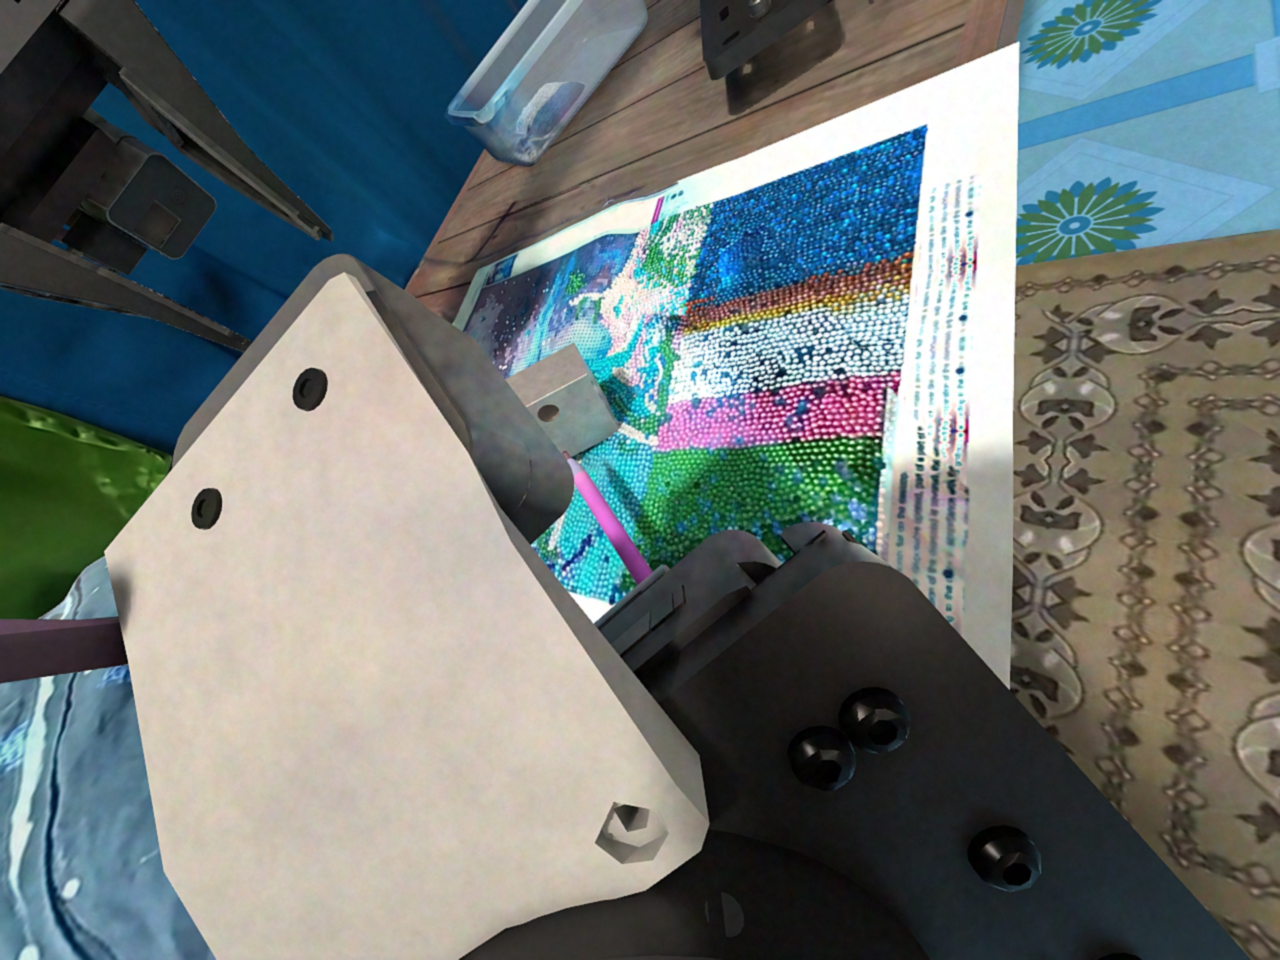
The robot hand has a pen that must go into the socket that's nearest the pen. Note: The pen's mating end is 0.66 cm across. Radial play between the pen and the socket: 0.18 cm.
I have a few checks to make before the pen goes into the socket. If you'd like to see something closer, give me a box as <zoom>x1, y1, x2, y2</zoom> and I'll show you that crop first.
<zoom>500, 360, 650, 510</zoom>
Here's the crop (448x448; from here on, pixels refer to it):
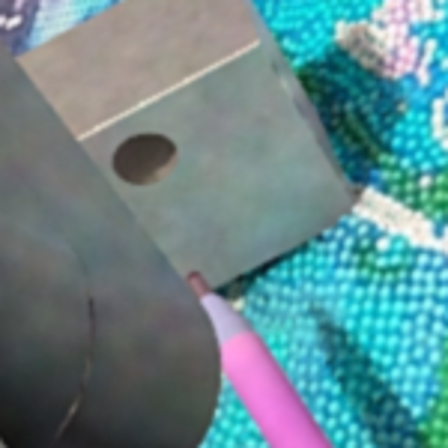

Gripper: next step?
Swing the pen's tail end 11° left, pivoting on its leading end. Shift the pen 2 mm left and 8 mm to the near side. Then slide it straight in.
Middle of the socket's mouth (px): (145, 159)
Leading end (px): (193, 276)
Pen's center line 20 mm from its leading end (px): (250, 366)
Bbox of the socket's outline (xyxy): [112, 133, 178, 184]
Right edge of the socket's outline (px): (178, 150)
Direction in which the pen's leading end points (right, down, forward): [-0.50, -0.67, 0.55]
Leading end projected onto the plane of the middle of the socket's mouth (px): (166, 194)
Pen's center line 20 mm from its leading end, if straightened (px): (224, 376)
